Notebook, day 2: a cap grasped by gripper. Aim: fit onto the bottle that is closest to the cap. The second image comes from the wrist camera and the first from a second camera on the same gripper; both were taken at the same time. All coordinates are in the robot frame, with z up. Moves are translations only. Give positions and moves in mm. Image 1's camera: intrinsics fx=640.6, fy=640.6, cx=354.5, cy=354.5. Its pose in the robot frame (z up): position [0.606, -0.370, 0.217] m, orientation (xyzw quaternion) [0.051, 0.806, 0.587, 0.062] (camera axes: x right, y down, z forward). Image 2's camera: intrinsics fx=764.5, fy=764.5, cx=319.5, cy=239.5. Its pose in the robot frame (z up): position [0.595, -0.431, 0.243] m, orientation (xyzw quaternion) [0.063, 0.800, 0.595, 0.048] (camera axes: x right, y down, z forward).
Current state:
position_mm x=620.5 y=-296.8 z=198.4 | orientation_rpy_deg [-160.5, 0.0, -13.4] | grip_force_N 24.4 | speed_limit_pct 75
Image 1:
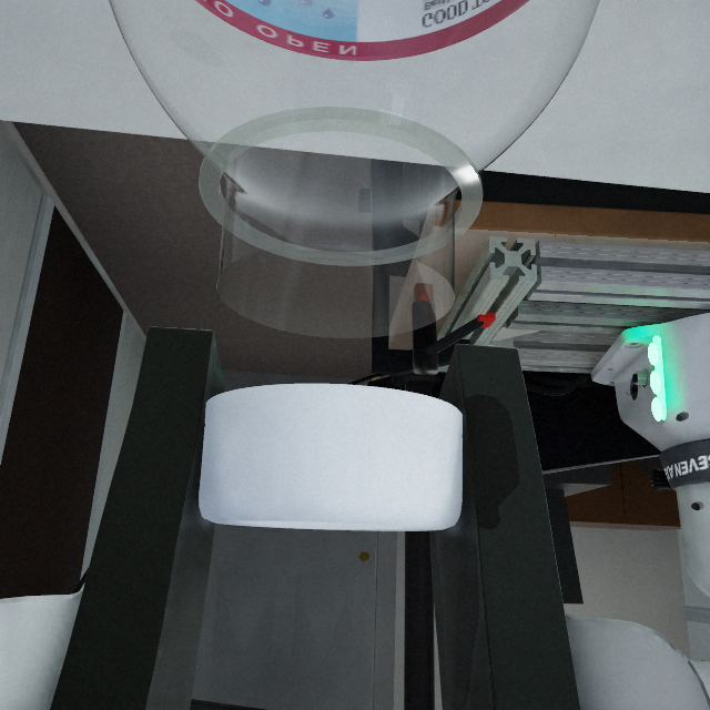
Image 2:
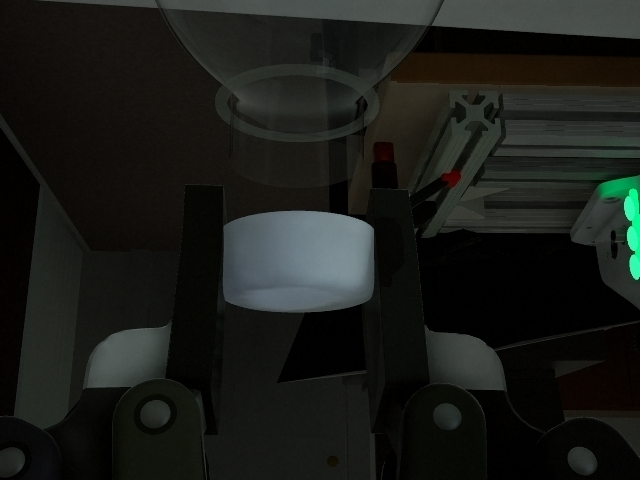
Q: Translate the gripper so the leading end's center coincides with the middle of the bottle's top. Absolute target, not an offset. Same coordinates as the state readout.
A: x=618.4 y=-308.9 z=189.9
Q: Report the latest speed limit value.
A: 75%
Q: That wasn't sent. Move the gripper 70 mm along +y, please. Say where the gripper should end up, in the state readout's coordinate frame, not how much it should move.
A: x=620.5 y=-226.8 z=198.4
